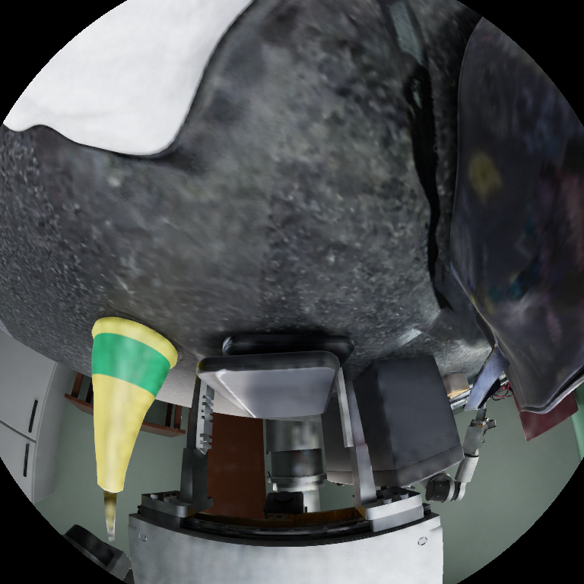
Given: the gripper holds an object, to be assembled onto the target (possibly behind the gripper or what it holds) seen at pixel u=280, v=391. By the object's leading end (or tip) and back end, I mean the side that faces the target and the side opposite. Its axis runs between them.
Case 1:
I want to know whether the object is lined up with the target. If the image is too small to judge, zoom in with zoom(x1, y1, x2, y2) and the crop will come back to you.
zoom(120, 190, 440, 510)
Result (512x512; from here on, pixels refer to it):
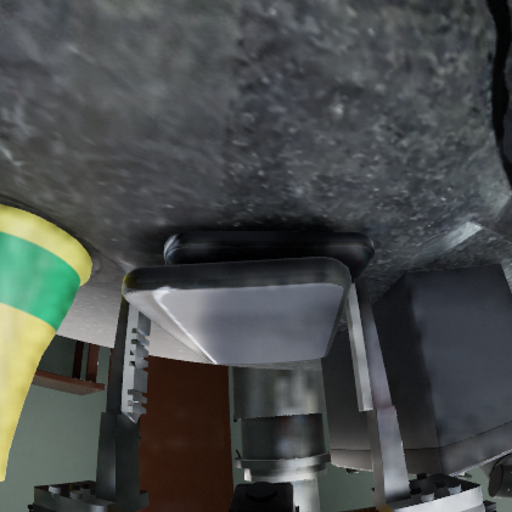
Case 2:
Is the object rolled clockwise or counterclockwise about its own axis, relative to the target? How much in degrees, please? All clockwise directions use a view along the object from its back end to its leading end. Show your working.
Across its leading end, its midline runs from (181, 324) to (331, 315)
Matched to the target, that would run from (178, 320) to (329, 319)
So it's rolled about 12° counterclockwise
Answer: Counterclockwise, 12 degrees
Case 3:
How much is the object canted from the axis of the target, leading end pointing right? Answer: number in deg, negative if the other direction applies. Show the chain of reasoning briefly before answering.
Leading end at (255, 322)
10 mm back along its center line: (255, 342)
If it were straight, that would be at (256, 342)
The difference has a component of 0.3 px left
At about 2.22 px/mm, that's 0.3 / 2.22 = 0.1 mm
Its back end leans asin(0.1 / 10) = 1° that way, so its leading end points right
Answer: 1
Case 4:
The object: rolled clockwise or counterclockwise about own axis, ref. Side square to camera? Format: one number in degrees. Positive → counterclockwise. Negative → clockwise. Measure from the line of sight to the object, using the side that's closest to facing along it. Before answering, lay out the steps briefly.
Across its leading end, its midline runs from (181, 324) to (331, 315)
Square to the camera, that would run from (179, 321) to (330, 318)
So it's rolled about 6° counterclockwise
Answer: 6
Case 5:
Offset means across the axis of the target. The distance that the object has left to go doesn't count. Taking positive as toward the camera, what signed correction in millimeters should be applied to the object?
-12.6 mm
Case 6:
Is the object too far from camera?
No
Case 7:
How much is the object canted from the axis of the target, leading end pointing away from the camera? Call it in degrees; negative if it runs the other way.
-2
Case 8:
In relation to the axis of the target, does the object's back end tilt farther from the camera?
Yes
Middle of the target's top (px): (256, 321)
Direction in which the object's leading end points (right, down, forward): [-0.05, -0.77, 0.64]
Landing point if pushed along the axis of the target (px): (254, 314)
